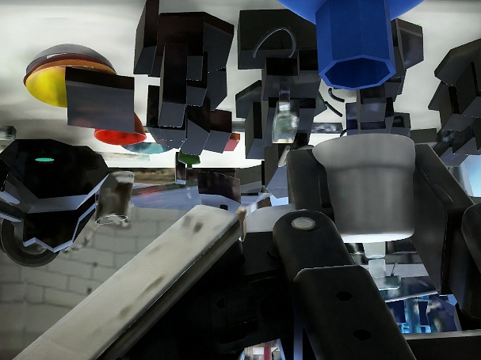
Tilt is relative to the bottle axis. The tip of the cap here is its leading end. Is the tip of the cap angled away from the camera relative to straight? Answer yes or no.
no
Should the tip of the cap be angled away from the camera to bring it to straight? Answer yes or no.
yes
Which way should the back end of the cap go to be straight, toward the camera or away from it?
Toward the camera, by 7°.
